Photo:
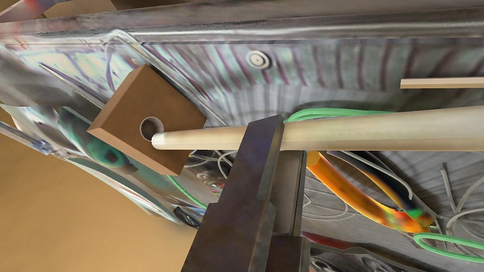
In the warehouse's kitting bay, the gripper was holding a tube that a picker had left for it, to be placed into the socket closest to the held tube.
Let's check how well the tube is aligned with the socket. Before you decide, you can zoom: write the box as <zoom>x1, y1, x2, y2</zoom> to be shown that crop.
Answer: <zoom>100, 90, 200, 190</zoom>
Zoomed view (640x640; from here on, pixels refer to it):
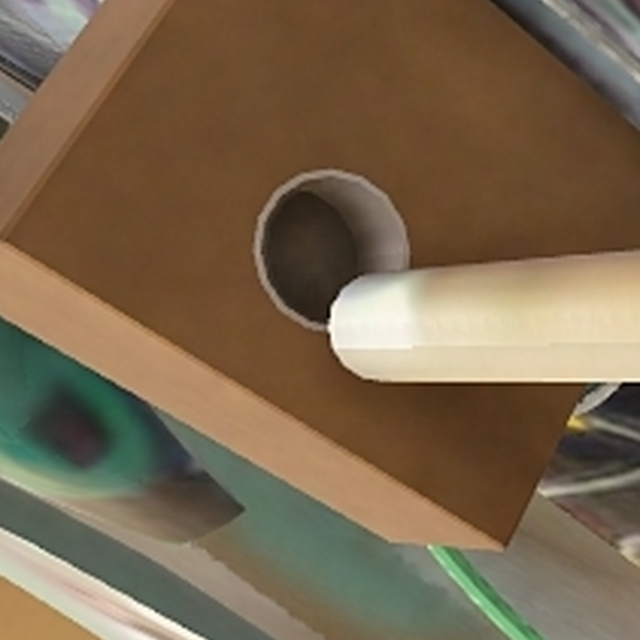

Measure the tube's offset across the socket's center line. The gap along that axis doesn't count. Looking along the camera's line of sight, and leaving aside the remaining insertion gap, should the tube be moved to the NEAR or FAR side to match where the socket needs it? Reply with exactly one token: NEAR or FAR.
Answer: NEAR

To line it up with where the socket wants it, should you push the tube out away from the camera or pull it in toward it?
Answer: Pull in

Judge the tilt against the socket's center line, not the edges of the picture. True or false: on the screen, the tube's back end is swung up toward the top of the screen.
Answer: False

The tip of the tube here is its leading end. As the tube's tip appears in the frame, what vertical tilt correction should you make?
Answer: Tip tilted down

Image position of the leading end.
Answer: [377, 326]

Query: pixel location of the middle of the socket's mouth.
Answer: [334, 251]

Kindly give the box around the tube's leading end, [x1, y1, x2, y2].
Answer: [325, 272, 425, 380]

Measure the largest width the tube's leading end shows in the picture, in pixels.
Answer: 109 px

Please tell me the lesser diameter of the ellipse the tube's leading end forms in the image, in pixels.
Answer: 98 px

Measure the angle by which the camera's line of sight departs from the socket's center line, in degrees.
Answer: 27°

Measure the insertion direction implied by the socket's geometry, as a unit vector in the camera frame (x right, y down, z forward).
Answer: [-0.73, 0.07, 0.68]

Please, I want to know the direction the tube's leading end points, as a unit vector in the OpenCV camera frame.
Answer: [-0.74, 0.03, 0.67]

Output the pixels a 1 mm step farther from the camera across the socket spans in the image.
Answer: 6.9

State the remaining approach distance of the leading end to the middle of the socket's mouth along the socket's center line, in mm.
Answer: 2.2 mm

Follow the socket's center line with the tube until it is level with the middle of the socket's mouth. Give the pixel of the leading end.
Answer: [369, 327]

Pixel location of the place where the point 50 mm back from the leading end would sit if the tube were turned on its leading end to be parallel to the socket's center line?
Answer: [590, 304]

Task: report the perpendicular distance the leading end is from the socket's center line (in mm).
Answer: 11.6 mm
